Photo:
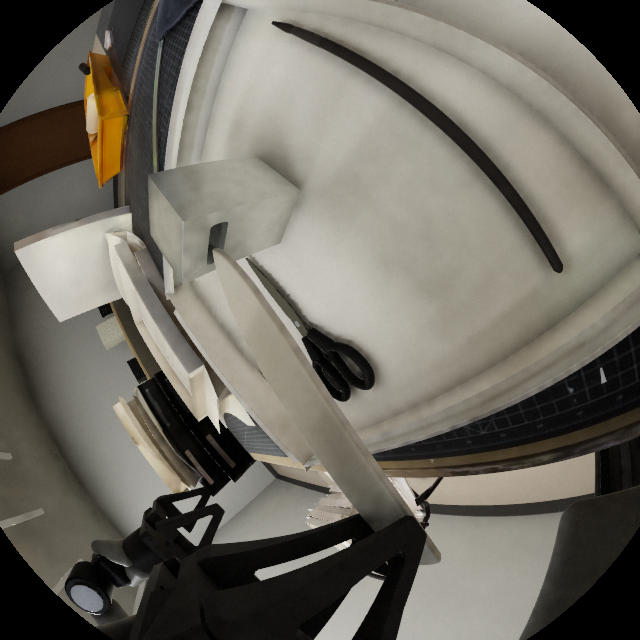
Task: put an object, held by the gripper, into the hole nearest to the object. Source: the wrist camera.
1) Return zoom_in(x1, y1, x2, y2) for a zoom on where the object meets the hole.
zoom_in(180, 210, 380, 410)
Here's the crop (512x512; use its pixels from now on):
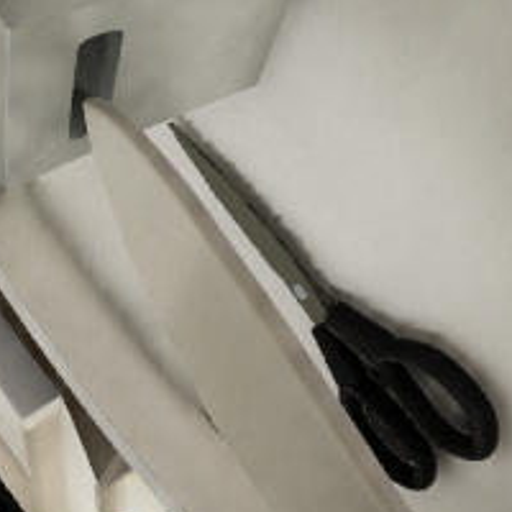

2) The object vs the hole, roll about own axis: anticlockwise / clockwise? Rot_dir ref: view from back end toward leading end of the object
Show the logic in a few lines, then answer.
Across its leading end, its midline runs from (81, 98) to (100, 98)
Matched to the hole, that would run from (80, 101) to (101, 96)
So it's rolled about 15° clockwise
=> Clockwise

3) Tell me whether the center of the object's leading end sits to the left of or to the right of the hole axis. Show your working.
Leading end at (90, 98), hole at (93, 87)
Gap along the axis ≈ 3.1 mm
Pushed straight in, it lands at (83, 89)
Its miss has a component of 9.4 px to the left
Scale that way ≈ 5.18 px/mm
Offset = 9.4 / 5.18 = 1.8 mm
=> Left

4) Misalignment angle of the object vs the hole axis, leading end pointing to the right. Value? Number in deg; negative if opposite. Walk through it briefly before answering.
Leading end at (90, 98)
50 mm back along its center line: (213, 318)
If it were straight, that would be at (255, 289)
The difference has a component of 50.6 px to the left
At about 6.11 px/mm, that's 50.6 / 6.11 = 8.3 mm
Its back end leans asin(8.3 / 50) = 10° that way, so its leading end points to the right
=> 10

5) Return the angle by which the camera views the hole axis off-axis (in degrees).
53°

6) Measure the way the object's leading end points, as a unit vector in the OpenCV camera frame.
[-0.54, -0.81, 0.21]
